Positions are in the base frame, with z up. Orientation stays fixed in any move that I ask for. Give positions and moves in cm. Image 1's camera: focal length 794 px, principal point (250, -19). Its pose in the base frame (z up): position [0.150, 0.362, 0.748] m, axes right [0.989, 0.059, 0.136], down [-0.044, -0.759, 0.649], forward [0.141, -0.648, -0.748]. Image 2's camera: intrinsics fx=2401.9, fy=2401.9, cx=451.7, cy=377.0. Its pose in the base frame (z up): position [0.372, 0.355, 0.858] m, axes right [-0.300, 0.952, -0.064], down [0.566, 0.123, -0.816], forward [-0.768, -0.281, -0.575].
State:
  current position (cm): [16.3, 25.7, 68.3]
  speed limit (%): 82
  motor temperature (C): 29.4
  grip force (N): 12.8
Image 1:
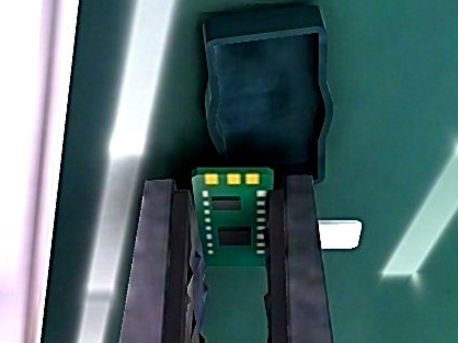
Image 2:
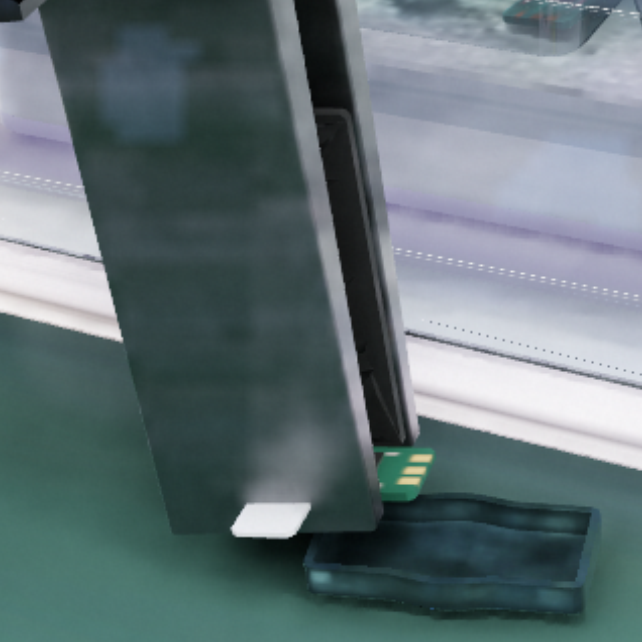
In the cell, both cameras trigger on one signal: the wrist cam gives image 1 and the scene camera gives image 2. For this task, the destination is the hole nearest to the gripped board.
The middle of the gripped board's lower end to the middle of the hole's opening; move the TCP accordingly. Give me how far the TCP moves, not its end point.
[0.4, 1.9, -0.2]

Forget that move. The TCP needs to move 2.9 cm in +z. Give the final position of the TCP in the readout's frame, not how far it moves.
[16.3, 25.7, 71.2]
